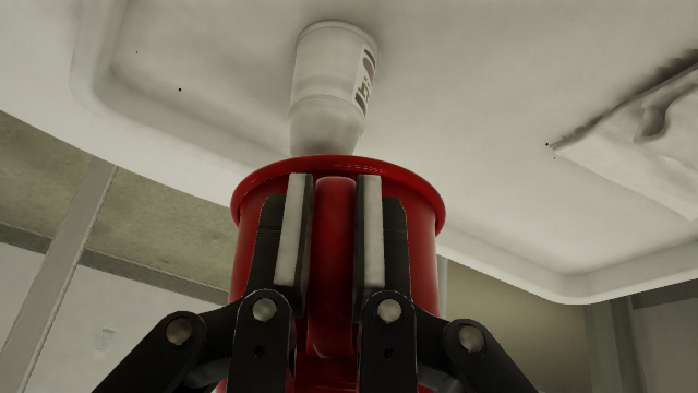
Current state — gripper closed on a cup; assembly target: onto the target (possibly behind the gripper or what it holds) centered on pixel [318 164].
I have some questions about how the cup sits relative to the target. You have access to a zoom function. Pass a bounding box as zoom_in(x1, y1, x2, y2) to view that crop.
zoom_in(160, 63, 490, 393)
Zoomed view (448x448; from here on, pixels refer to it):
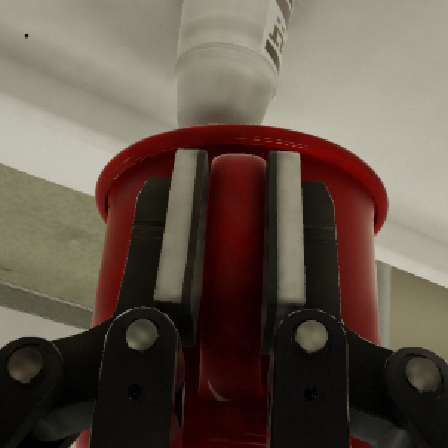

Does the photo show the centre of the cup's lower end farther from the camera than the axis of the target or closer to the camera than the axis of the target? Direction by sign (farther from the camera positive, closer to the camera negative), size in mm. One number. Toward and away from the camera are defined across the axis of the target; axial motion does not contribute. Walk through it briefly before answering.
Leading end at x=241, y=202, target at x=215, y=136
Gap along the axis ≈ 24.1 mm
Pushed straight on, it lands at x=251, y=140
Its miss has a component of 2.5 px closer to the camera
Scale that way ≈ 1.62 px/mm
Offset = 2.5 / 1.62 = 1.5 mm
So: -1.5

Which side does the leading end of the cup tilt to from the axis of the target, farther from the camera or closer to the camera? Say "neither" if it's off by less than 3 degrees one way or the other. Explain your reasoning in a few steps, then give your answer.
Leading end at x=241, y=202
50 mm back along its center line: x=234, y=357
If it were straight, that would be at x=218, y=356
The difference has a component of 1.4 px closer to the camera
At about 0.97 px/mm, that's 1.4 / 0.97 = 1.4 mm
Its back end leans asin(1.4 / 50) = 2° that way, so its leading end points farther from the camera
So: neither

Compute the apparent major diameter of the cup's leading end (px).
287 px

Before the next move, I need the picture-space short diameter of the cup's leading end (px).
142 px

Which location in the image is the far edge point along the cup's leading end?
x=229, y=261

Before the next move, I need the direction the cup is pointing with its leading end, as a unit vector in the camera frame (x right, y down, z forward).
[0.03, -0.86, 0.52]

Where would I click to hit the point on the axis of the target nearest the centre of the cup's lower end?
x=203, y=198
